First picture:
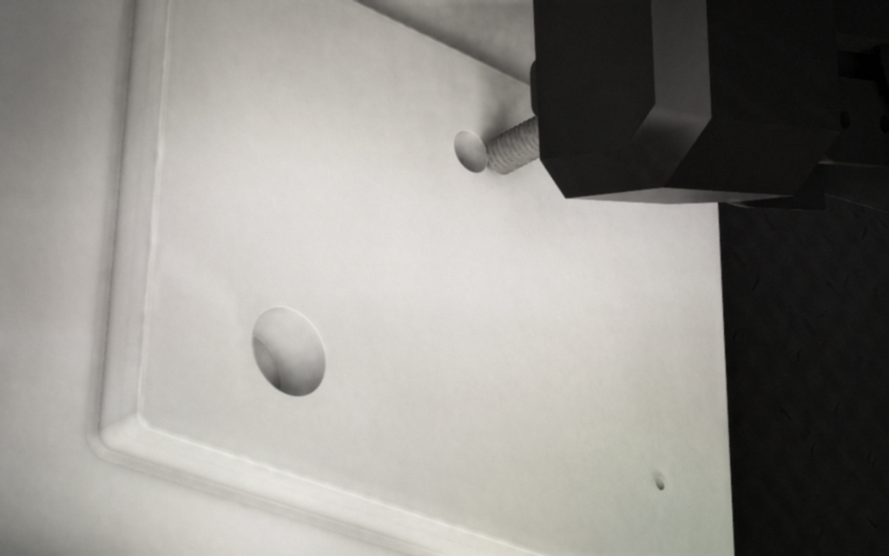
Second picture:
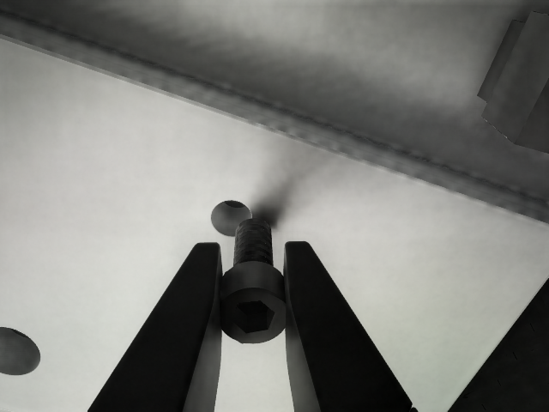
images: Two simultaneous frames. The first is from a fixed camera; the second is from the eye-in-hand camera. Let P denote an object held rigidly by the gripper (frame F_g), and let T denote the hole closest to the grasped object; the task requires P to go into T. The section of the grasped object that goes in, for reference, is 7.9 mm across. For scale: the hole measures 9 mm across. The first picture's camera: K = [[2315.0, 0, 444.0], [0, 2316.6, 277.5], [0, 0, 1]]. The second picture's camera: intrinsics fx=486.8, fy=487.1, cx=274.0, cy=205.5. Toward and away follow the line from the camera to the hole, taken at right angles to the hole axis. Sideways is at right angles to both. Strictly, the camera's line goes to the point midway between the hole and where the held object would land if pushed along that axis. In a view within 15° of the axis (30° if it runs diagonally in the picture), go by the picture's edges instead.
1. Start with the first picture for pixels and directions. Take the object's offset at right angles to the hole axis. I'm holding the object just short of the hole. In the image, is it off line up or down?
down
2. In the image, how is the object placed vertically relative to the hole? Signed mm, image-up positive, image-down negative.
-3.7 mm
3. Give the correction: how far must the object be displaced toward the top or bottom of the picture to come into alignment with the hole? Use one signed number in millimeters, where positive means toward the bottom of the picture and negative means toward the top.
-3.7 mm
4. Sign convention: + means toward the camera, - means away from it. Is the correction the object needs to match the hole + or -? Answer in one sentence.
The correction is +.
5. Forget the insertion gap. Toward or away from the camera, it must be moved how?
Toward the camera
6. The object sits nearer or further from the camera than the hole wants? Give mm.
Further, 3.9 mm.
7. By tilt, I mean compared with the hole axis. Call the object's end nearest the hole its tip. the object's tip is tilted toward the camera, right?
yes
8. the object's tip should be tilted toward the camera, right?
no
